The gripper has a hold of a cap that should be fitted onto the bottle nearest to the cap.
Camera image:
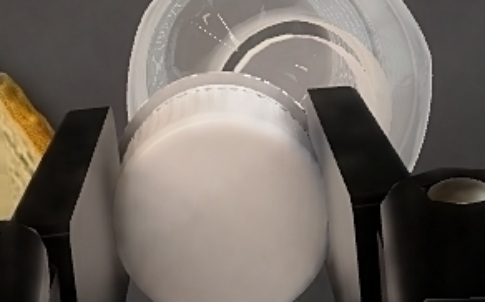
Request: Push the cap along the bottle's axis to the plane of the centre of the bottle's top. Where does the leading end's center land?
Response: (218, 151)

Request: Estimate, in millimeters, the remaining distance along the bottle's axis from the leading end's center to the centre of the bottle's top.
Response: Unclear when looking along the axis: roughly 11 to 26 mm. A look from the side would help.

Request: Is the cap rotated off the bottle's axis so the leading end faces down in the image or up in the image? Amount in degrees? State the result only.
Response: Up, 11°

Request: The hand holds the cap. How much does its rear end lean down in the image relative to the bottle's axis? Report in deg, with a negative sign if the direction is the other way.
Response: +11

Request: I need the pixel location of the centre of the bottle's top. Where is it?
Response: (301, 108)

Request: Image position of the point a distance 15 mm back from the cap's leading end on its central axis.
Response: (221, 218)

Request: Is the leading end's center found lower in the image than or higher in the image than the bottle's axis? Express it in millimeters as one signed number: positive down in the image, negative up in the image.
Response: +6.5

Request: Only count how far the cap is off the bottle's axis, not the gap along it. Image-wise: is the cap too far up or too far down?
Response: Too far down

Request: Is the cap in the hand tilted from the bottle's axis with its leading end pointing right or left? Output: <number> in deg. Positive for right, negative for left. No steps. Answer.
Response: 0
